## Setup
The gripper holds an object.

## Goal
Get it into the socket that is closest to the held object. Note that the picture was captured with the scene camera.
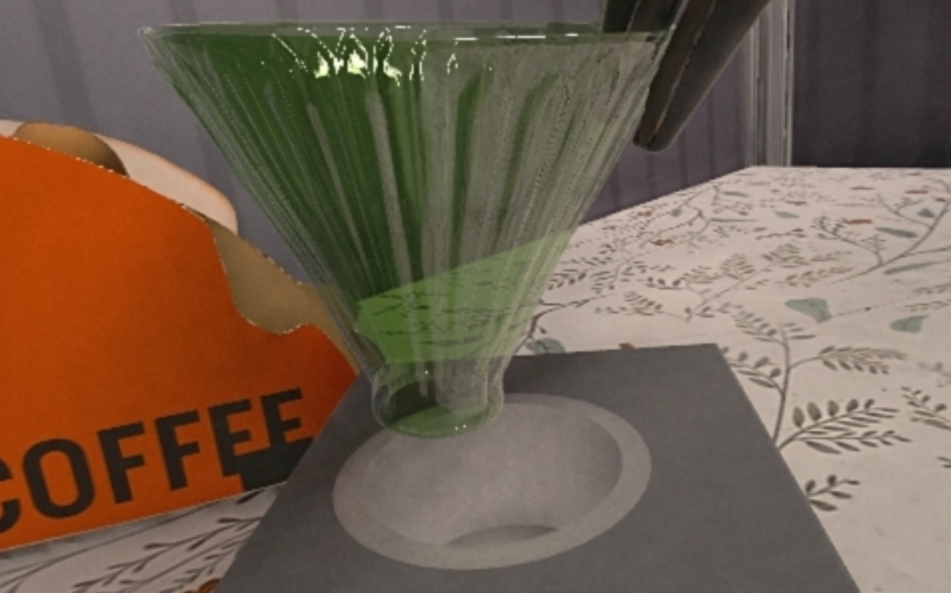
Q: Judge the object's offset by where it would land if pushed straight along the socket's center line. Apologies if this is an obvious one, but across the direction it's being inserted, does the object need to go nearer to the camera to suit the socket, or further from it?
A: nearer
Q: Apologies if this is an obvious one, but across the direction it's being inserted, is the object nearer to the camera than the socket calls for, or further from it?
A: further
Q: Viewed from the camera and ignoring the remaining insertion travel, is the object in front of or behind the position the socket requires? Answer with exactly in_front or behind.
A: behind
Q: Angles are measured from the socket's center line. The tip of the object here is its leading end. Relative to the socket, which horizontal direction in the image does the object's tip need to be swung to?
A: Right
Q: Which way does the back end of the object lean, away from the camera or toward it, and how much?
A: Toward the camera, 6 degrees.
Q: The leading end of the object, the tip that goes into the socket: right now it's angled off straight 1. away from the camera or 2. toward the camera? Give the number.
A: 1
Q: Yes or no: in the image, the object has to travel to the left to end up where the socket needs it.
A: No
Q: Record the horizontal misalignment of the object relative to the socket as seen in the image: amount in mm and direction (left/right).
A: 9.6 mm left
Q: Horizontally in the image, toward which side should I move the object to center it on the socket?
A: The right.
